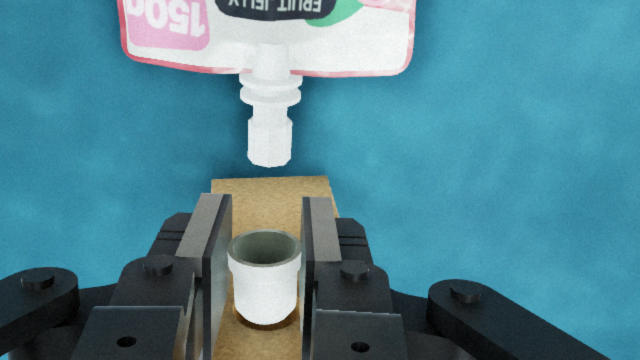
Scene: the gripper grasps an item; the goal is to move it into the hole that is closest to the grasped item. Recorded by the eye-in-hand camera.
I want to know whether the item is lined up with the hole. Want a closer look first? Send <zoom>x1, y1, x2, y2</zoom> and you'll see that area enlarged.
<zoom>160, 180, 340, 360</zoom>
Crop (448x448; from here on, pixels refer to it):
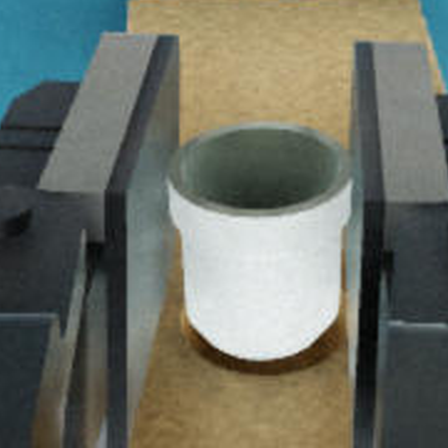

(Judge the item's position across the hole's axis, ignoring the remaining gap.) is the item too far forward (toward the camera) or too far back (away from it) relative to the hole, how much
too far forward, 2 mm

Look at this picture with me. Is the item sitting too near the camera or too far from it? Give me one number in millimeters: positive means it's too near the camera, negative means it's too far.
+2 mm

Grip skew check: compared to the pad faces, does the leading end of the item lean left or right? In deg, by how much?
Right, 1.5 degrees

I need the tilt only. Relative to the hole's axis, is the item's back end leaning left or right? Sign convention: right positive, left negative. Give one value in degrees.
-0.2

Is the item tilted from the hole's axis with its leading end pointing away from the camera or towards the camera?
Towards

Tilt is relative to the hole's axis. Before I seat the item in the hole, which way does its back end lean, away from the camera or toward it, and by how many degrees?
Away from the camera, by 3.9 degrees.
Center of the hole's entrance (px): x=267, y=315
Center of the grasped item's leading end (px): x=263, y=320
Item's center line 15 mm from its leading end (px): x=261, y=184
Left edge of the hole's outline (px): x=178, y=317
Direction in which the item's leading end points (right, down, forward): [-0.03, 0.90, 0.42]
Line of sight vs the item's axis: 54.2 degrees
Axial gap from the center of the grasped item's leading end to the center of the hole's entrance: 1 mm
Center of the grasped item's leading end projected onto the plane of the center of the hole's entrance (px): x=263, y=331
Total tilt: 3.9 degrees
